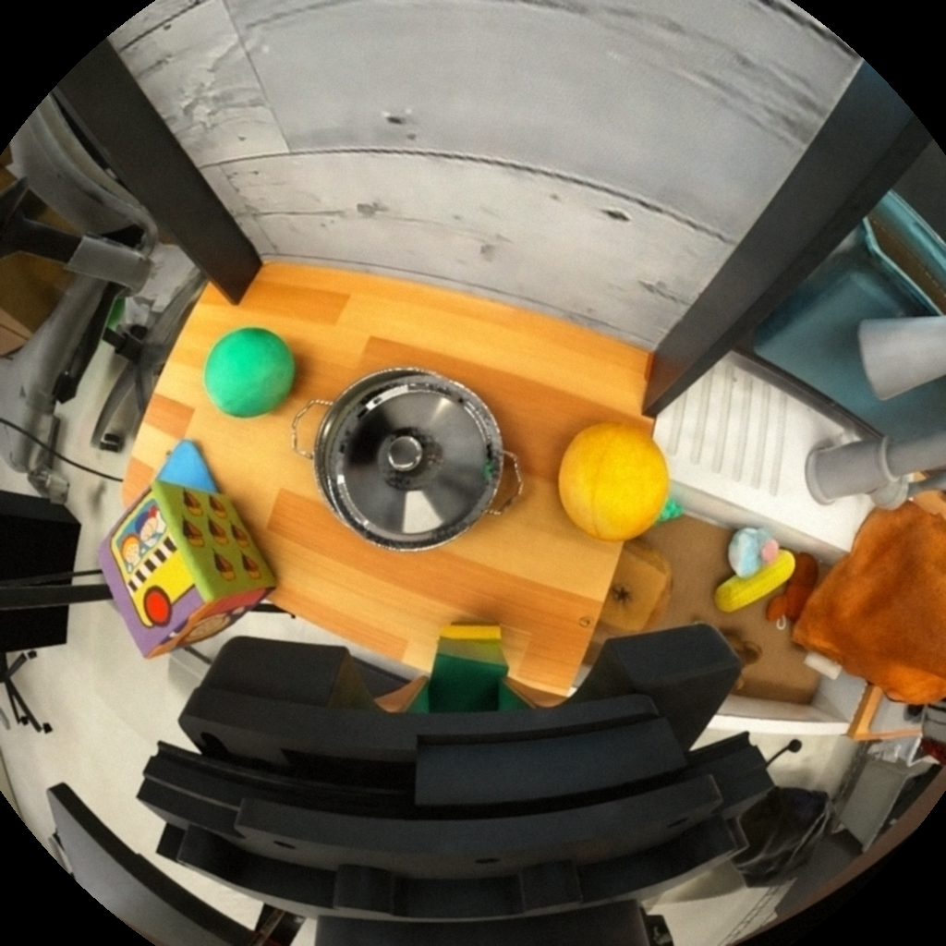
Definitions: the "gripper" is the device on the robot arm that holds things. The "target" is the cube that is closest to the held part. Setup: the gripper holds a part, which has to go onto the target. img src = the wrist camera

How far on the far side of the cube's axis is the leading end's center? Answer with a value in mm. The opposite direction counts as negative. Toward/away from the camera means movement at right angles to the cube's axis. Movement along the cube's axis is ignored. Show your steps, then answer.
Leading end at (464, 670), cube at (468, 668)
Gap along the axis ≈ 1.7 mm
Pushed straight on, it lands at (464, 669)
Its miss has a component of 1.3 px to the far side
Scale that way ≈ 1.96 px/mm
Offset = 1.3 / 1.96 = 0.7 mm
Answer: 0.7
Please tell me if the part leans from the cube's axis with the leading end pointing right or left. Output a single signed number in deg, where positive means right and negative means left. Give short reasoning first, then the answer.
Leading end at (464, 670)
20 mm back along its center line: (464, 685)
If it were straight, that would be at (460, 685)
The difference has a component of 4.3 px right
At about 2.45 px/mm, that's 4.3 / 2.45 = 1.8 mm
Its back end leans asin(1.8 / 20) = 5° that way, so its leading end points left
Answer: -5
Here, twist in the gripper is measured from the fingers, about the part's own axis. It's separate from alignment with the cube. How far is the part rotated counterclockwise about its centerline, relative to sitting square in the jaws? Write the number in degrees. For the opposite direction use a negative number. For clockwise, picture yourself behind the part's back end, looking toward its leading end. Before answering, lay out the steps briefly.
Across its leading end, its midline runs from (432, 663) to (494, 675)
Square in the fingers, that would run from (432, 670) to (495, 669)
So it's rolled about 13° clockwise
Answer: -13
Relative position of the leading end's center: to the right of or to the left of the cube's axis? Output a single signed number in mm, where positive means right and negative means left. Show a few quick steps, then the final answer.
Leading end at (464, 670), cube at (468, 668)
Gap along the axis ≈ 1.7 mm
Pushed straight on, it lands at (464, 669)
Its miss has a component of 4.0 px left
Scale that way ≈ 2.17 px/mm
Offset = 4.0 / 2.17 = 1.8 mm
Answer: -1.8
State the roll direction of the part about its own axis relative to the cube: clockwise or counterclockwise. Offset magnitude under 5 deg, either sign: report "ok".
clockwise
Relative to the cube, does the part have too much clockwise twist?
Yes.
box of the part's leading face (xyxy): [426, 635, 501, 702]
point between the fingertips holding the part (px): (460, 682)
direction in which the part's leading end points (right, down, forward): [-0.04, 0.17, 0.99]
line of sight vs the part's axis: 19 deg
